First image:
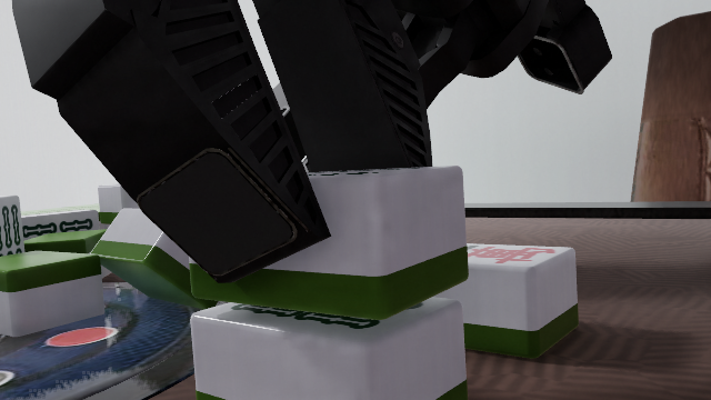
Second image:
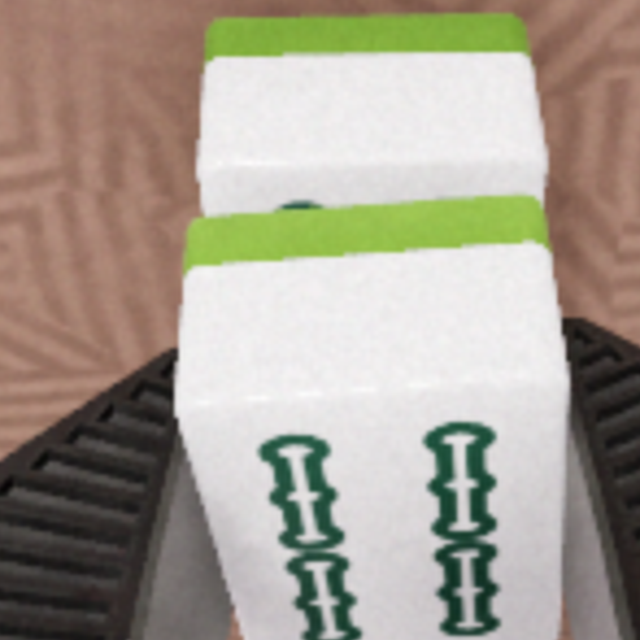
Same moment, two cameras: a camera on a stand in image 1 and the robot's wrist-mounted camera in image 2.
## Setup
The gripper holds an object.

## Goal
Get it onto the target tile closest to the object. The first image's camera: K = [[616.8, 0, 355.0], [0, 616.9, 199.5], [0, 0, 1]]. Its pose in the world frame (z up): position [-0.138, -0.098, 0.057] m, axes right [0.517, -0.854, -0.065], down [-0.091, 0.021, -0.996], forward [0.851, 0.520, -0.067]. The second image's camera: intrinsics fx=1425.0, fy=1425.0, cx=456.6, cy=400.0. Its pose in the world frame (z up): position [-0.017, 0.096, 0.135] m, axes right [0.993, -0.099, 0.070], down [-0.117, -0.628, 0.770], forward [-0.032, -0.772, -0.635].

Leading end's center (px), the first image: (330,290)
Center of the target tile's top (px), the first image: (323,305)
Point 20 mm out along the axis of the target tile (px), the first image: (317,213)
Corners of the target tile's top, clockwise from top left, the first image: (184,312), (298,281), (466,298), (363,344)
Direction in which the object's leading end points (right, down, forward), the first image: [0.06, 1.00, 0.07]
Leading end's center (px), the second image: (382,360)
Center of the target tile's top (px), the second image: (377,327)
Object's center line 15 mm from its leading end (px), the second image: (387,467)
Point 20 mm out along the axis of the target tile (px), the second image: (383,468)
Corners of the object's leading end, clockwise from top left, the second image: (183,210), (543,184), (538,478), (255,499)
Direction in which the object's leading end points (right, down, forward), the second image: [-0.07, -0.77, 0.63]
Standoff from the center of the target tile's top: 3.5 mm
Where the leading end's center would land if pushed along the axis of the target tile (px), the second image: (381,337)
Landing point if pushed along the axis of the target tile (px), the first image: (331,305)

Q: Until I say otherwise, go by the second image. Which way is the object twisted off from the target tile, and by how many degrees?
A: Counterclockwise, 4°

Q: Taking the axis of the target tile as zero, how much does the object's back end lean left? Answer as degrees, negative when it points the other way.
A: 0

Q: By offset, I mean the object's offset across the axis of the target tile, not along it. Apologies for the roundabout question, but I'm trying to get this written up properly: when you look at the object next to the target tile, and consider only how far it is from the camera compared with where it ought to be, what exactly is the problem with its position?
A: It's too far from the camera

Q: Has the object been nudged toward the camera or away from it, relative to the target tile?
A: Away from it
